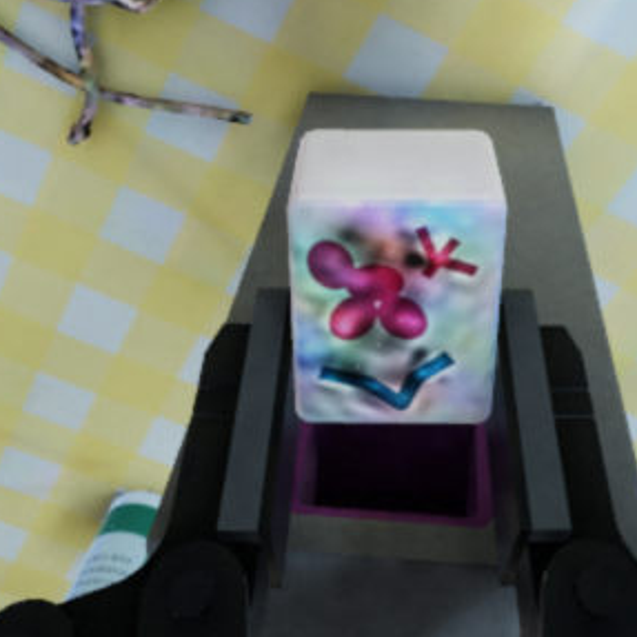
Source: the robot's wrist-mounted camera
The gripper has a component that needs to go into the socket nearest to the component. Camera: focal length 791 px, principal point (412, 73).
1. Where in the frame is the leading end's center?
(393, 377)
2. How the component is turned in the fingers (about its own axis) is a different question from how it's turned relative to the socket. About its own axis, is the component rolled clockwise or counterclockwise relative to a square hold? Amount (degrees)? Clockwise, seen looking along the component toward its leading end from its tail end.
0°
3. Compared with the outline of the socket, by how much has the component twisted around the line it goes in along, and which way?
Anticlockwise, 4°.
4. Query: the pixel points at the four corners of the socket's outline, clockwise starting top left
(315, 405), (475, 416), (478, 518), (295, 504)
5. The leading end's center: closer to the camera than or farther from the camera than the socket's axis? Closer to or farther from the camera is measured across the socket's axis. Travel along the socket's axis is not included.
Closer
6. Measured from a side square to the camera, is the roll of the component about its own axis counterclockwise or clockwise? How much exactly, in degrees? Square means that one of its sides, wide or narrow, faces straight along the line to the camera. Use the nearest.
Counterclockwise, 2°
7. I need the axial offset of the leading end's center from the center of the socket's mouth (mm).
24 mm
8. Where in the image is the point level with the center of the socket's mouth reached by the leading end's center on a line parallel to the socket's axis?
(388, 475)
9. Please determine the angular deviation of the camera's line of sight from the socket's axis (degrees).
38°
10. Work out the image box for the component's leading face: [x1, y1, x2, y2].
[296, 332, 490, 428]
